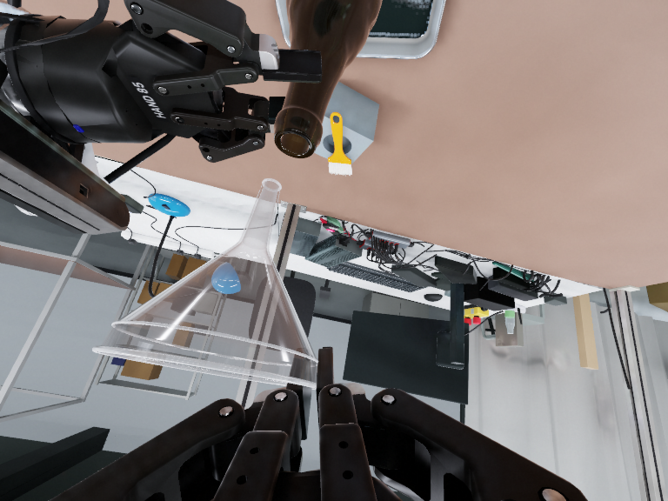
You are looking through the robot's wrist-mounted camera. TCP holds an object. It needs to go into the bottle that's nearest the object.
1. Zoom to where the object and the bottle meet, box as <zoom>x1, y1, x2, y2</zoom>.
<zoom>200, 110, 360, 270</zoom>
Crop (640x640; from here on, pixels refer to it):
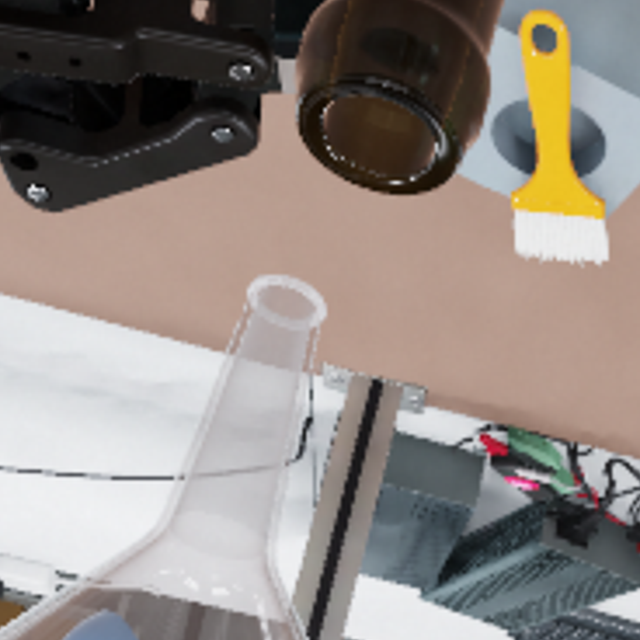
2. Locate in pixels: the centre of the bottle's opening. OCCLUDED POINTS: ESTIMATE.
(377, 141)
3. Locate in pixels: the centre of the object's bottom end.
(288, 298)
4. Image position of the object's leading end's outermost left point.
(249, 285)
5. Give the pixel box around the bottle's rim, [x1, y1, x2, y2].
[319, 97, 436, 181]
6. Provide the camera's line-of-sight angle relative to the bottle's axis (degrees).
52 deg
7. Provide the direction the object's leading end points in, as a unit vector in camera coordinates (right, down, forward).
[0.15, -0.89, 0.44]
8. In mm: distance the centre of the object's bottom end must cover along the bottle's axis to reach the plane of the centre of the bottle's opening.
34 mm
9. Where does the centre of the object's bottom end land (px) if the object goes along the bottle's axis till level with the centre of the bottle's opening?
(339, 126)
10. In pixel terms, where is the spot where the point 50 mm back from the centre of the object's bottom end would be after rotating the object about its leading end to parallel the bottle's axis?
(200, 593)
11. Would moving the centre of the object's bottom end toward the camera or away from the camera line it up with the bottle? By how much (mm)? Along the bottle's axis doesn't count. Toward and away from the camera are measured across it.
0 mm
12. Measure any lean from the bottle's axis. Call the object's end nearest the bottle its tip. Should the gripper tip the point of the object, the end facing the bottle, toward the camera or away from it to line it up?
Toward the camera
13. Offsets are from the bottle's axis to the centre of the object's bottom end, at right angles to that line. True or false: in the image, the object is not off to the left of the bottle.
False
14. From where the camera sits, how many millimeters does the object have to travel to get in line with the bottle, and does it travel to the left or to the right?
7 mm, to the right
